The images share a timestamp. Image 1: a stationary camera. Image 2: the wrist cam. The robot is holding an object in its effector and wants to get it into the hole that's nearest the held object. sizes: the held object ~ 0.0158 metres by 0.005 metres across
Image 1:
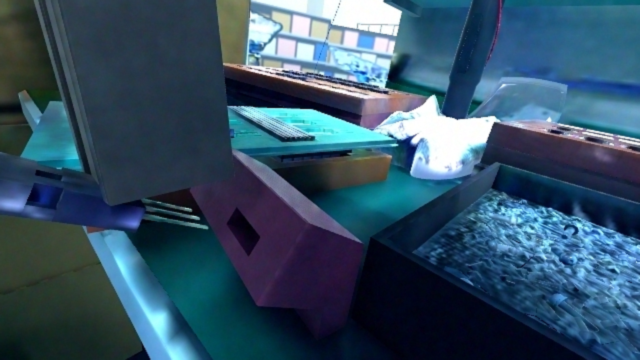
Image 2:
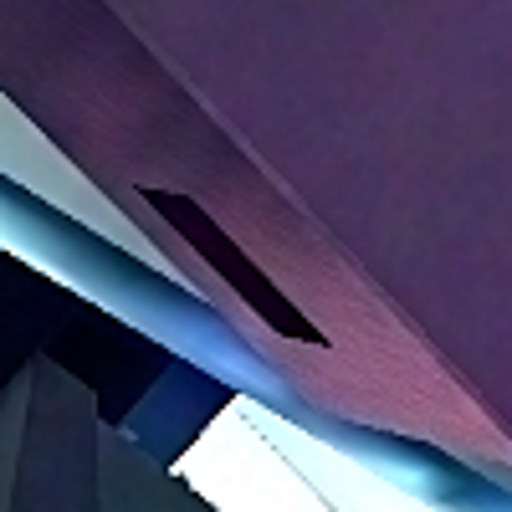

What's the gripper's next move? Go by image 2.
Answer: Tilt the object's tail end 4° toward the viewer, pivoting on its leading end. Turn it 7° clockwise, as seen from its tail end. Then guide it straight in.
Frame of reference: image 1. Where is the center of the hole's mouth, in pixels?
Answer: (242, 230)
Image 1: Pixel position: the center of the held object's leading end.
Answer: (198, 218)
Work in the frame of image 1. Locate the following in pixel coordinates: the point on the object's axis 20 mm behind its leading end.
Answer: (101, 199)
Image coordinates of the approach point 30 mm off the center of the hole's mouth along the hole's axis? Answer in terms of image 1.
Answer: (121, 195)
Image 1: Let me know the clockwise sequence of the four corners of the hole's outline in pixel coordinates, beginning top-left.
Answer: (236, 207), (260, 237), (248, 256), (226, 223)
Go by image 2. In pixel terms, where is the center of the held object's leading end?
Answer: (129, 430)
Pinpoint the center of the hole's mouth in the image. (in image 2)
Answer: (235, 268)
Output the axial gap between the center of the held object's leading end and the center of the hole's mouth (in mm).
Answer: 13 mm
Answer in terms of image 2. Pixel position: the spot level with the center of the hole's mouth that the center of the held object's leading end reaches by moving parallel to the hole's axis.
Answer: (236, 270)
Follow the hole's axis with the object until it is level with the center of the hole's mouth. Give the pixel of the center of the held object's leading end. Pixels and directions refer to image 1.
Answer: (242, 230)
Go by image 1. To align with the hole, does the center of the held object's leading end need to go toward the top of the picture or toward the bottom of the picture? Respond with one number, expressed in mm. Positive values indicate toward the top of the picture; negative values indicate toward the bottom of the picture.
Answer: 0
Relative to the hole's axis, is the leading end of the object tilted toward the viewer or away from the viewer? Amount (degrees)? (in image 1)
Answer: 0°
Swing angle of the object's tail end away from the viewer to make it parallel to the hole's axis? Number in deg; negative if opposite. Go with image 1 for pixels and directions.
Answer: 0
